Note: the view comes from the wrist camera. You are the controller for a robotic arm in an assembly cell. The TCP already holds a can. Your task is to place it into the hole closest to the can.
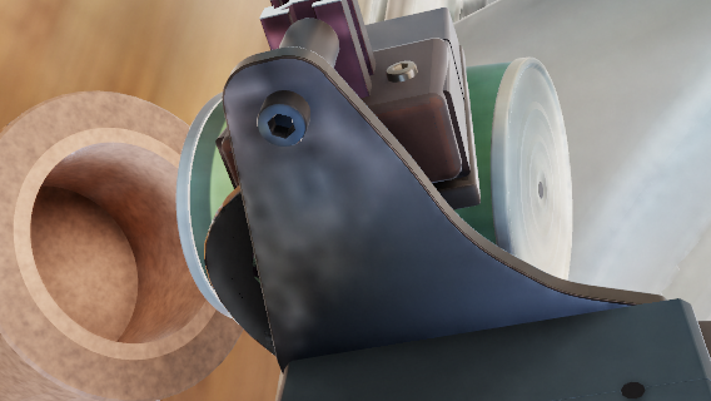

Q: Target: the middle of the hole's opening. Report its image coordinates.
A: [130, 240]
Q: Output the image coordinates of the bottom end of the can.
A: [245, 203]
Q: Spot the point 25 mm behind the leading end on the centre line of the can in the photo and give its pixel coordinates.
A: [365, 197]
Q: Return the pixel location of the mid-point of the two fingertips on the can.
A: [414, 167]
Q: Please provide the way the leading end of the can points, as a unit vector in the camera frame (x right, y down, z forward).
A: [-0.92, 0.05, 0.39]
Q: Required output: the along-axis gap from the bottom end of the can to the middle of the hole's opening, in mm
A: 40
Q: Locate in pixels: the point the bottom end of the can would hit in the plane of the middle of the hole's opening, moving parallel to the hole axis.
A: [133, 253]
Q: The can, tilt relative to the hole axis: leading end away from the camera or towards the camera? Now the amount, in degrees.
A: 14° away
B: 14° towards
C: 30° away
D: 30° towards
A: B
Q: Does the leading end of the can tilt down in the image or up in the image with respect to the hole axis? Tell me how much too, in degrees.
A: 18° up
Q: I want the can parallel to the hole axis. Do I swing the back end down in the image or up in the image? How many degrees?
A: 18° up
